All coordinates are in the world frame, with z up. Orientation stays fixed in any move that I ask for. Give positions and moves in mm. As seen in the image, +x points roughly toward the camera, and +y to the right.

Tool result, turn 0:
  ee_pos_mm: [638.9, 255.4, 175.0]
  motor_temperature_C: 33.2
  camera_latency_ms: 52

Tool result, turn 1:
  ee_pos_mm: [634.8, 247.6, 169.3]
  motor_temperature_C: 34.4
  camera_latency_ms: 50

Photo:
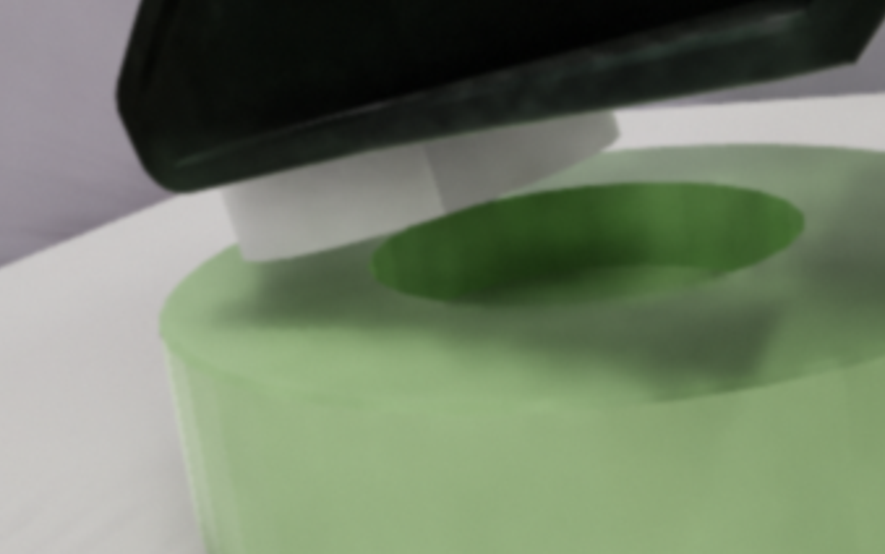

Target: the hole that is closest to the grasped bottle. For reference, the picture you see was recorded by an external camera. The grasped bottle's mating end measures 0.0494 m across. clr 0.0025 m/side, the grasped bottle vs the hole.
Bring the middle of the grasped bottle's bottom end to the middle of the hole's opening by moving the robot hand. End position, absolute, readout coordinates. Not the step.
[631.3, 265.5, 161.1]
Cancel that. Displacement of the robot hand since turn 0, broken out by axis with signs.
[-4.1, -7.8, -5.7]
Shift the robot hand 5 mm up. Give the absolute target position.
[634.8, 247.6, 174.3]
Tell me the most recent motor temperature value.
34.4 C
